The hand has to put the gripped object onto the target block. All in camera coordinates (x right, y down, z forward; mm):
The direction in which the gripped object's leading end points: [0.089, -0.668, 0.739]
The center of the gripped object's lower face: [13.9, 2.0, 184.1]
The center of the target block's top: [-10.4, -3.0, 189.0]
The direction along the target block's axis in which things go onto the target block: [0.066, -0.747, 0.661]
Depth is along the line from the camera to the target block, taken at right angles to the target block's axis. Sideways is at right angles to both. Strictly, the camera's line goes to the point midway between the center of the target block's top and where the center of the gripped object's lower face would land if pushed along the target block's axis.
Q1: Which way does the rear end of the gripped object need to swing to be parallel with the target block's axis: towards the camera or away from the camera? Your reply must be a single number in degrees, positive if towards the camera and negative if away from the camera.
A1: -6

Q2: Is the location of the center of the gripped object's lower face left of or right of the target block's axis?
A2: right

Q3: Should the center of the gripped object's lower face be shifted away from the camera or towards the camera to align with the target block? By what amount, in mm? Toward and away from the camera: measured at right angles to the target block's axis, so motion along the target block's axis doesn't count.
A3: away, 1.5 mm

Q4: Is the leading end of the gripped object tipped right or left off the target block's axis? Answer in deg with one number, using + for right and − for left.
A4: +2
